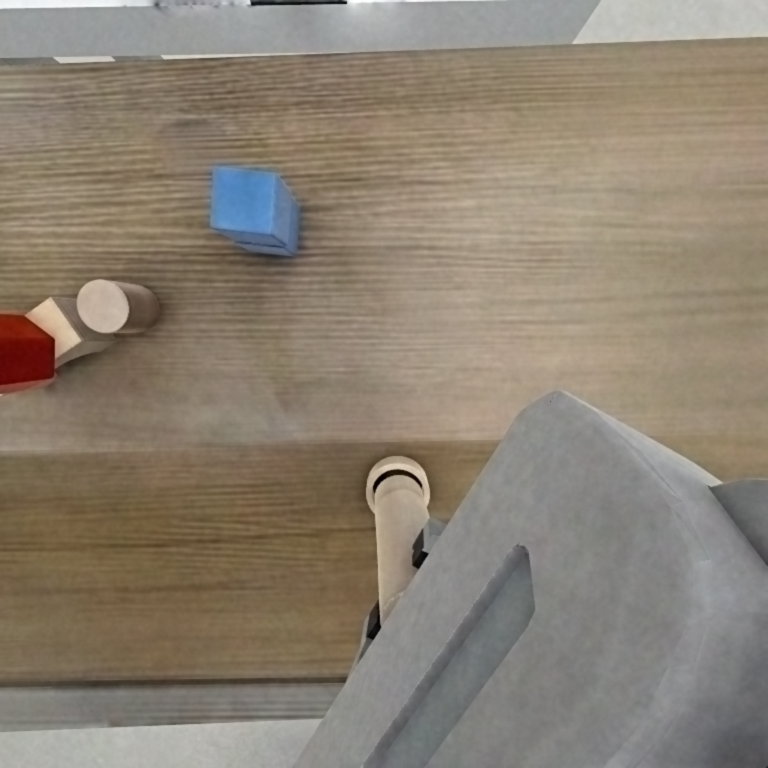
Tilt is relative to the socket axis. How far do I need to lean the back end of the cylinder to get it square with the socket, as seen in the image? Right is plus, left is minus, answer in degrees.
-3°
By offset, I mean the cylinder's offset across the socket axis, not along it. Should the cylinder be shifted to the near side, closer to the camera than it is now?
No
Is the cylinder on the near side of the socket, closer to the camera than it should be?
Yes
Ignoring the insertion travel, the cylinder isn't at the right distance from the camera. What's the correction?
Move it farther from the camera.
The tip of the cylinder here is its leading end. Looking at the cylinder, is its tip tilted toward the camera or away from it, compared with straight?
toward
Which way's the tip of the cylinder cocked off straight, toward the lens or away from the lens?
Toward
